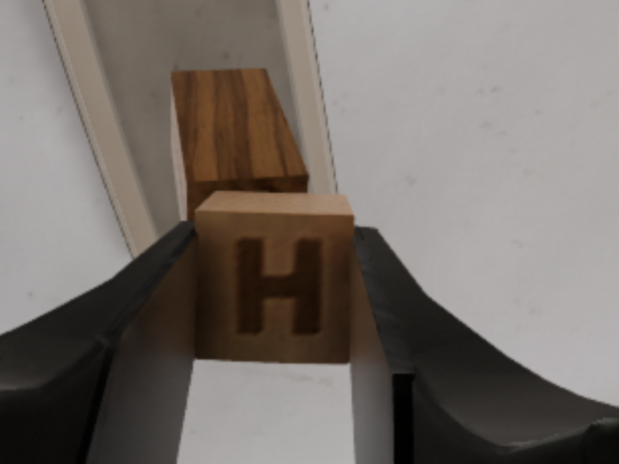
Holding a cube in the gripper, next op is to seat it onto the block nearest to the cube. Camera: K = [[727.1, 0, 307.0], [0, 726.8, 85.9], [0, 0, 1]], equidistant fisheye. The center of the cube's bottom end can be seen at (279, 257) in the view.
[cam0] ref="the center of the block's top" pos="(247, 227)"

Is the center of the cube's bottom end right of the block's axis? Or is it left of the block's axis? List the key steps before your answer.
Leading end at (279, 257), block at (247, 227)
Gap along the axis ≈ 15.0 mm
Pushed straight on, it lands at (267, 217)
Its miss has a component of 22.4 px right
Scale that way ≈ 4.13 px/mm
Offset = 22.4 / 4.13 = 5.4 mm
Answer: Right

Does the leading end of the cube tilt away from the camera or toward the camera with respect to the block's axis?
Away

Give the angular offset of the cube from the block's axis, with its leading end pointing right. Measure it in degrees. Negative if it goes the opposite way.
+7

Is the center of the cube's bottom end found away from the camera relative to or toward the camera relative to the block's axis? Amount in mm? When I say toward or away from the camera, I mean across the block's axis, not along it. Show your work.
Leading end at (279, 257), block at (247, 227)
Gap along the axis ≈ 15.0 mm
Pushed straight on, it lands at (267, 217)
Its miss has a component of 4.7 px toward the camera
Scale that way ≈ 3.2 px/mm
Offset = 4.7 / 3.2 = 1.5 mm
Answer: Toward, 1.5 mm

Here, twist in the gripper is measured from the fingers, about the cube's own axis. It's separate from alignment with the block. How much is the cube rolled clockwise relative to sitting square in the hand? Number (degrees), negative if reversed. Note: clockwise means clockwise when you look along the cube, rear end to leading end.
-1

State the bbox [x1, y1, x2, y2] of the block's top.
[185, 174, 310, 277]

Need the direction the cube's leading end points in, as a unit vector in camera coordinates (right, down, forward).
[0.00, 0.02, 1.00]

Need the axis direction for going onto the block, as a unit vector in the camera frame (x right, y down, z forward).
[-0.22, -0.45, 0.86]
